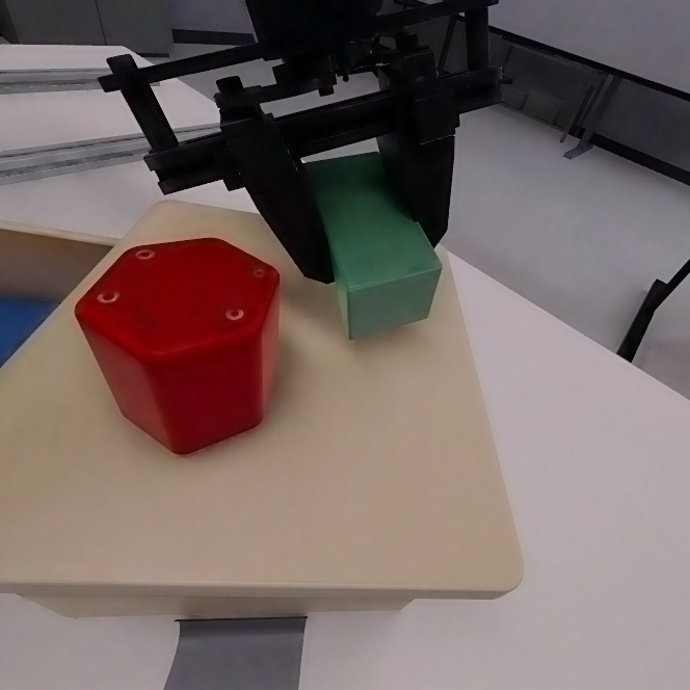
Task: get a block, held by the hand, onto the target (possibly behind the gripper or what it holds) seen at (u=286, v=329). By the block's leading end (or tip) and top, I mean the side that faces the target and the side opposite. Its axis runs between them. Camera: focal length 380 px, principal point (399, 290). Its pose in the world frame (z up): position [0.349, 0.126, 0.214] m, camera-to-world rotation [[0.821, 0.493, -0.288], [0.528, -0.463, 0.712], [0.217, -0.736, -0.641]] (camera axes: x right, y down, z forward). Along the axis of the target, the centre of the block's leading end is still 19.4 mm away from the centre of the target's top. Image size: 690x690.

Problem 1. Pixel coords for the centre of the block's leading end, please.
(363, 267)
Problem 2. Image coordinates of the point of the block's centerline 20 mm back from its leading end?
(363, 230)
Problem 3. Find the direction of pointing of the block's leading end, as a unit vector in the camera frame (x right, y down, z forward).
[-0.07, 0.59, 0.81]
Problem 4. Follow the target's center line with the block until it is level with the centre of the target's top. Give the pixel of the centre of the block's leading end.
(356, 303)
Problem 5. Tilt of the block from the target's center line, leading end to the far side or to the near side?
Far side
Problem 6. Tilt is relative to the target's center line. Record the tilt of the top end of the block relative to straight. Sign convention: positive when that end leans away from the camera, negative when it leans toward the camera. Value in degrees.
-12°
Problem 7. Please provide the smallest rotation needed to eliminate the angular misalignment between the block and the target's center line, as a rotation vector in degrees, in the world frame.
[-15, 0, 0]
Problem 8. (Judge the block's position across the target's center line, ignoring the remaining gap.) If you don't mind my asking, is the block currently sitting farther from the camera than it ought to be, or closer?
farther
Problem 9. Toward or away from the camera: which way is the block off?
Away from the camera
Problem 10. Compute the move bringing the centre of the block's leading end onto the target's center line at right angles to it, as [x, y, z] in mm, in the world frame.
[-9.9, -29.9, 0.0]
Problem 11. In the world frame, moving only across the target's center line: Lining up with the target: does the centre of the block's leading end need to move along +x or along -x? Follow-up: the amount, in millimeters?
-x, 9.9 mm
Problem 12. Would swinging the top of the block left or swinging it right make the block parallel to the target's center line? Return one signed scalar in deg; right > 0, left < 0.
+9
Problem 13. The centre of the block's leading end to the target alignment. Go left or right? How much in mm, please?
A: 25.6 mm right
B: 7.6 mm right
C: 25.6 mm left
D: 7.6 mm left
C
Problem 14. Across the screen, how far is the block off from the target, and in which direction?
25.6 mm to the right
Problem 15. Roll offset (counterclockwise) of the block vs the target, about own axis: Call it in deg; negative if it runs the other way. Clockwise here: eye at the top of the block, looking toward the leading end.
+21
